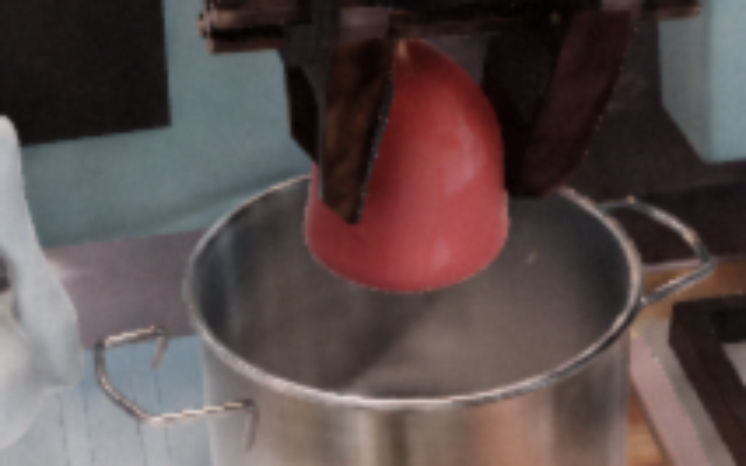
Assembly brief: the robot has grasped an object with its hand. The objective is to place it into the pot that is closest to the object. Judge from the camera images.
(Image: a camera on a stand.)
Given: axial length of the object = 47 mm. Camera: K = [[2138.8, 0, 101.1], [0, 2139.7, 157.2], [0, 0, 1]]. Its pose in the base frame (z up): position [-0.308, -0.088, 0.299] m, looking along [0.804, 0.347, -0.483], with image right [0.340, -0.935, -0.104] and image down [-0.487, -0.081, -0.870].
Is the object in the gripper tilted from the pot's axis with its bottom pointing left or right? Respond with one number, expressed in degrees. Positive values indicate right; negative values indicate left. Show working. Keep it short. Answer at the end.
Bottom at (410, 248)
30 mm back along its center line: (407, 116)
If it were straight, that would be at (404, 120)
The difference has a component of 3.3 px right
At about 5.04 px/mm, that's 3.3 / 5.04 = 0.7 mm
Its back end leans asin(0.7 / 30) = 1° that way, so its bottom points left
Answer: -1
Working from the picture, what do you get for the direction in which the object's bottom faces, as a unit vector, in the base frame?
[-0.07, 0.01, -1.00]
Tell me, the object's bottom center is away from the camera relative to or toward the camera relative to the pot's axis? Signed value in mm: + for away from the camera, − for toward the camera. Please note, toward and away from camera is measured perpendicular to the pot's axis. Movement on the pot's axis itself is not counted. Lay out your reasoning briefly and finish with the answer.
Bottom at (410, 248), pot at (409, 270)
Gap along the axis ≈ 2.5 mm
Pushed straight in, it lands at (410, 258)
Its miss has a component of 11.5 px away from the camera
Scale that way ≈ 2.59 px/mm
Offset = 11.5 / 2.59 = 4.4 mm
Answer: 4.4
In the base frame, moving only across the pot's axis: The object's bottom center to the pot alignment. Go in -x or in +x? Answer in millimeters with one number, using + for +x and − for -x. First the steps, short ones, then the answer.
Move right ≈ -0.2 mm, along [0.24, -0.97, 0.00]
Move away from the camera ≈ -4.4 mm, along [0.97, 0.24, 0.00]
x: -0.2 × 0.24 + -4.4 × 0.97 = -4.3 mm
Answer: -4.3
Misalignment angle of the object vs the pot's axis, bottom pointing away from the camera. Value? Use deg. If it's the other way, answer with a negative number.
-4
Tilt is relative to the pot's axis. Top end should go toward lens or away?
toward
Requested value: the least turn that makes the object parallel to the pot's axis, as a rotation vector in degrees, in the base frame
[0, -4, 0]
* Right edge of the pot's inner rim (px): (631, 262)
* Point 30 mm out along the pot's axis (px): (404, 142)
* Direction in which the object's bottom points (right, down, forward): [0.08, 0.90, 0.43]
